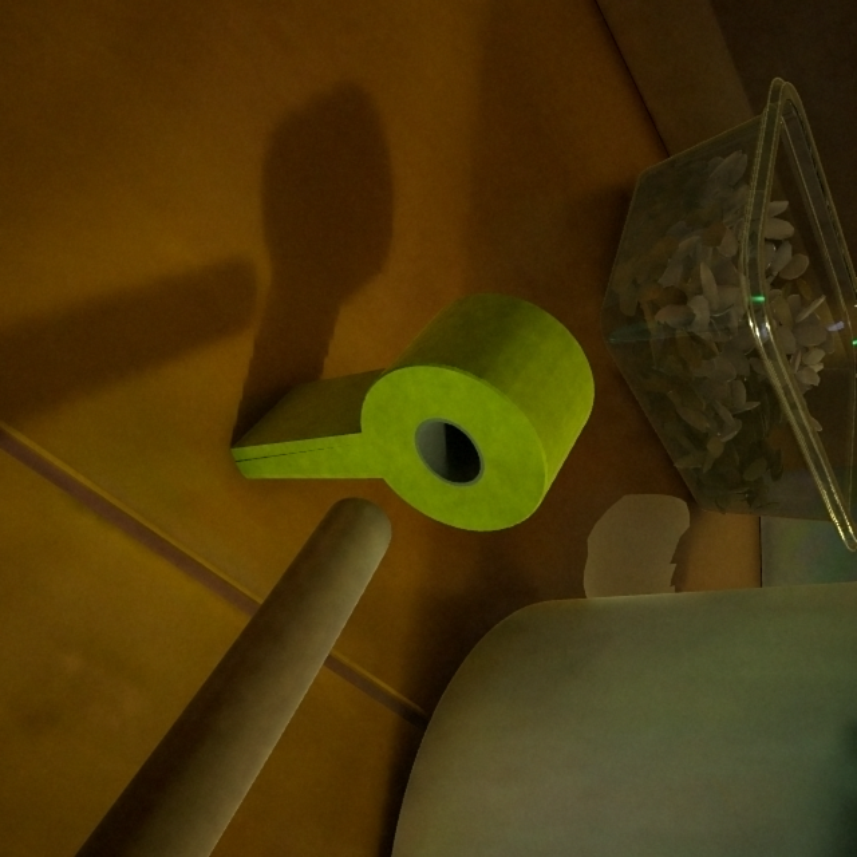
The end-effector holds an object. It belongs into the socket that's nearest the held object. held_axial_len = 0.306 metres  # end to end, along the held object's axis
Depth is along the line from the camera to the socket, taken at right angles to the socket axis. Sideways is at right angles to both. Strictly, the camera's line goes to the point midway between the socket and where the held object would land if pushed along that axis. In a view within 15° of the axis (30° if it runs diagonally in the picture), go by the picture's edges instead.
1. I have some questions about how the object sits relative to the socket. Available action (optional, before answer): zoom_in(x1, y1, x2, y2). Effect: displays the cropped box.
zoom_in(160, 340, 540, 720)
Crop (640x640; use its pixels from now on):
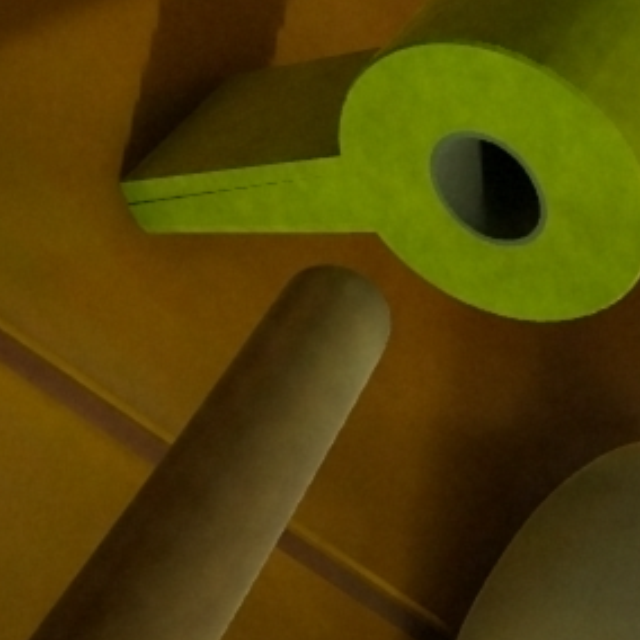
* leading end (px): [345, 300]
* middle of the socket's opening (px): [487, 189]
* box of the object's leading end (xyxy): [296, 256, 395, 343]
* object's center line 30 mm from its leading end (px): [220, 501]
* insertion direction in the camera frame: [0.44, -0.56, 0.70]
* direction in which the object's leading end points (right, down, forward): [0.30, -0.49, 0.82]
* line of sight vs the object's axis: 42 degrees
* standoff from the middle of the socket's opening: 18 mm
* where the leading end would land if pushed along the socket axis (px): [427, 194]
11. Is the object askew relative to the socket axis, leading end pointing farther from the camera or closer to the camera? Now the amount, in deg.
farther, 11 degrees
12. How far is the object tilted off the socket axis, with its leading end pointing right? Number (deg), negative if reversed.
-4
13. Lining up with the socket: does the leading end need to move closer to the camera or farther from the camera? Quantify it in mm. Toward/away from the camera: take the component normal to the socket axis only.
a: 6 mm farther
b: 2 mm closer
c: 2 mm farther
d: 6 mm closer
d
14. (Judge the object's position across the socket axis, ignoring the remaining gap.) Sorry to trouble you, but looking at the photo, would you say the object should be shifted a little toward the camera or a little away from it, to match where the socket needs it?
toward
